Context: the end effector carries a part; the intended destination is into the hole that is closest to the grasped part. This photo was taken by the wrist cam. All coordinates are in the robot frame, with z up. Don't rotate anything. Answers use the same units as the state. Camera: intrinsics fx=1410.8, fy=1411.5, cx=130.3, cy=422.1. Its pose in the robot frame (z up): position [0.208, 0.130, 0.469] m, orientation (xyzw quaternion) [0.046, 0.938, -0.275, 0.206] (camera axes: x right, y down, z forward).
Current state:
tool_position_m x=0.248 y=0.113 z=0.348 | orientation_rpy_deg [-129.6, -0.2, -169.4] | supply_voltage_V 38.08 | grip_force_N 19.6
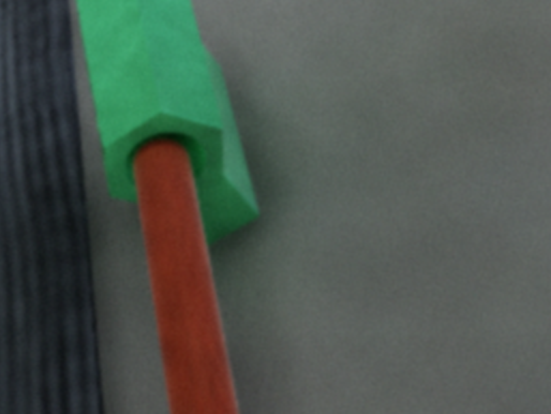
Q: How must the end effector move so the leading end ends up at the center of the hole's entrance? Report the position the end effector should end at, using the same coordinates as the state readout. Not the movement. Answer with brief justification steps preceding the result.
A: Now at x=0.248 y=0.113 z=0.348
Move by x=0.000 y=-0.001 z=-0.002
x: 0.248 + 0.000 = 0.248
y: 0.113 - 0.001 = 0.112
z: 0.348 - 0.002 = 0.346
Answer: x=0.248 y=0.112 z=0.346
